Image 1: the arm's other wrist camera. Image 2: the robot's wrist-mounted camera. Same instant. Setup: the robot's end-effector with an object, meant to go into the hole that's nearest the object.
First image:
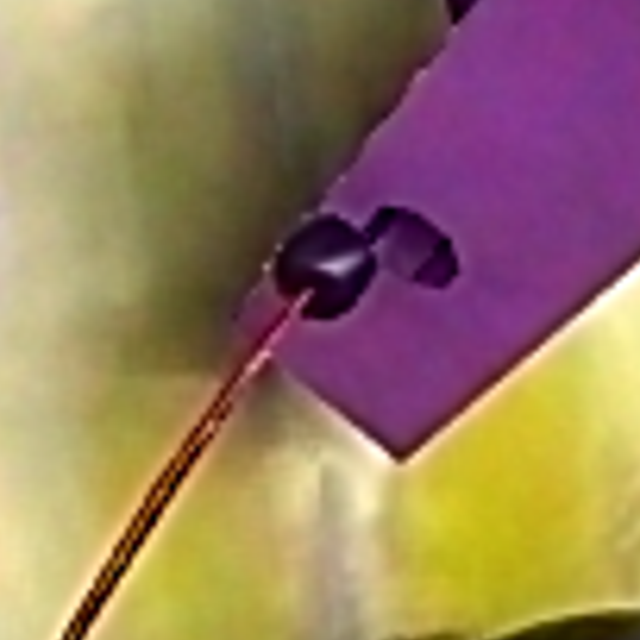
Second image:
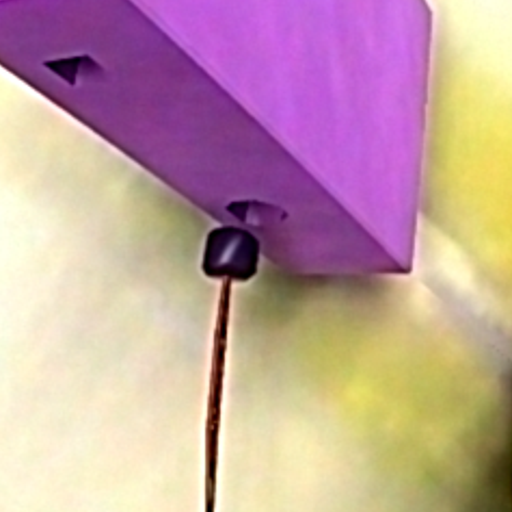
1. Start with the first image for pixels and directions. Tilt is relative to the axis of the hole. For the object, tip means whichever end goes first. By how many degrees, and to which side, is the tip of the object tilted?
3.1° to the left
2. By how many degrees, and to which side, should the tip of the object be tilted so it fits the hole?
3.1° to the right
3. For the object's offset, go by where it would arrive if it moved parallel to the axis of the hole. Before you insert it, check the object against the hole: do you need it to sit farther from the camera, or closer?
Closer
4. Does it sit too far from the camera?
Yes.
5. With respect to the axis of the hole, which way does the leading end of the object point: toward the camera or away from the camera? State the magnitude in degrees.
Toward, 1.3°
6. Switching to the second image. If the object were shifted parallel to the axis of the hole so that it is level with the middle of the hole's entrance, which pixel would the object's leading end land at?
[233, 219]
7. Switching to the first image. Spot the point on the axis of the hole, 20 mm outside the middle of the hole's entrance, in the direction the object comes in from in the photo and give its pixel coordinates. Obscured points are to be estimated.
[244, 465]
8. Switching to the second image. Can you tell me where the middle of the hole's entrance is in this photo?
[258, 213]
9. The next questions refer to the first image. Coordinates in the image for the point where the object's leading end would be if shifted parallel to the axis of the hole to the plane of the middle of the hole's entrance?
[352, 222]
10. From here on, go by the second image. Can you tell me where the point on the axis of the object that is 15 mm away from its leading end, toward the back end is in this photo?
[221, 363]
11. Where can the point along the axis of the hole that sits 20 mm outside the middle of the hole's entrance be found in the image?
[234, 391]
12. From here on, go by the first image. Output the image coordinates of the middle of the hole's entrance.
[410, 250]
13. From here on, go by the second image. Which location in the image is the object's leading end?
[231, 233]
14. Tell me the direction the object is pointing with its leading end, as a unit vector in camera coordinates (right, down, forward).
[0.08, -0.99, 0.13]
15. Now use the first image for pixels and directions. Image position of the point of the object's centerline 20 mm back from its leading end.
[180, 465]
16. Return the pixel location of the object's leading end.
[339, 238]
